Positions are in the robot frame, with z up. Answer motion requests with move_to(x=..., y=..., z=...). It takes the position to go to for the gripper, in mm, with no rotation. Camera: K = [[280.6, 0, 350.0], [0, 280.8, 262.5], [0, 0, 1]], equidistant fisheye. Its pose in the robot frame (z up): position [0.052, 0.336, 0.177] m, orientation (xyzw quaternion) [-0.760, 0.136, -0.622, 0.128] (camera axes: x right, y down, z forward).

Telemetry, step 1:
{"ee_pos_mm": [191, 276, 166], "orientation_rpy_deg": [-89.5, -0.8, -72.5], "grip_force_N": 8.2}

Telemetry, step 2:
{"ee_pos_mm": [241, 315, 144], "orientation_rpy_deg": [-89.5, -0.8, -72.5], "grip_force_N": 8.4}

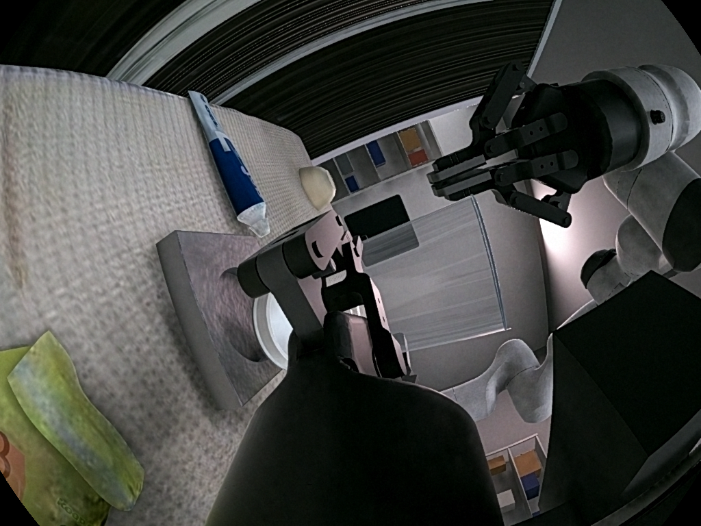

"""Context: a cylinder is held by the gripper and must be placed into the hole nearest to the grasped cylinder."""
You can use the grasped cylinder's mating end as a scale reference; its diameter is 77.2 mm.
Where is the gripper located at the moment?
[241, 315, 144]
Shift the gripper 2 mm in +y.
move_to(x=241, y=317, z=144)
